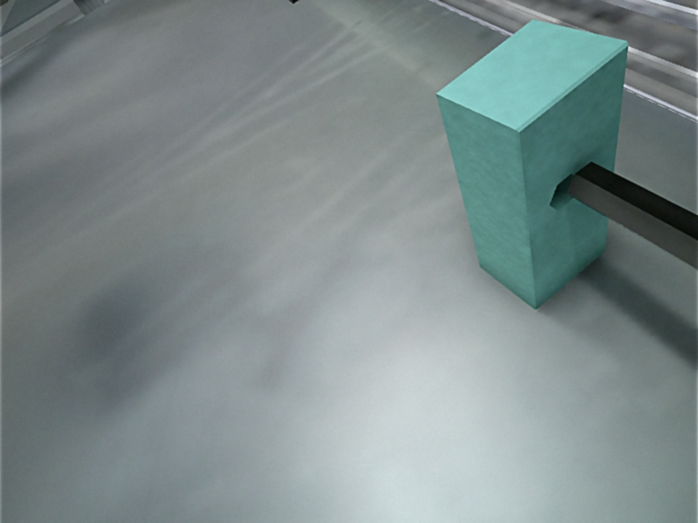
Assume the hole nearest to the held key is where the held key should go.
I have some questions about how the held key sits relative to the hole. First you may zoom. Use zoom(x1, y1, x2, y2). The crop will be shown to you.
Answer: zoom(478, 130, 698, 350)
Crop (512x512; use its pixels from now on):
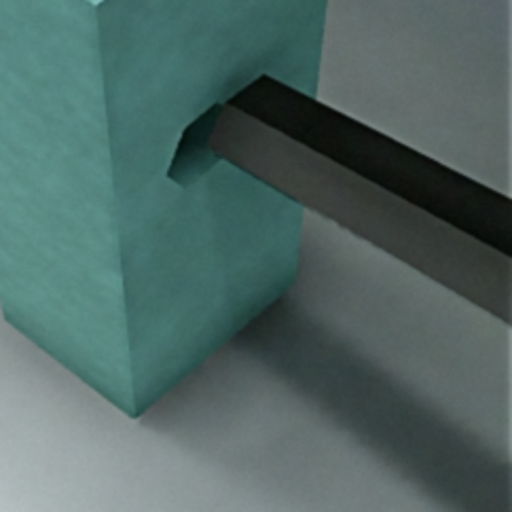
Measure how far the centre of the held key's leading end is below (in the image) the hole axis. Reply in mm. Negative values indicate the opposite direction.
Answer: -3.7
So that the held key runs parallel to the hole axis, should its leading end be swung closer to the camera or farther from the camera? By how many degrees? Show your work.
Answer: Leading end at (243, 117)
20 mm back along its center line: (444, 227)
If it were straight, that would be at (454, 221)
The difference has a component of 3.3 px closer to the camera
At about 3.79 px/mm, that's 3.3 / 3.79 = 0.9 mm
Its rear end leans asin(0.9 / 20) = 3° that way, so its leading end points farther from the camera
Answer: Closer, 3°
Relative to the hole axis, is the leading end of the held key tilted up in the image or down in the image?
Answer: Up
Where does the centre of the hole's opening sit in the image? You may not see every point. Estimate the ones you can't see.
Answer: (203, 144)
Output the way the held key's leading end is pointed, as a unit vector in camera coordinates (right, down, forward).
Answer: [-0.46, -0.57, 0.68]
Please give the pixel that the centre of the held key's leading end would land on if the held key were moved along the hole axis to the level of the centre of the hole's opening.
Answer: (231, 111)
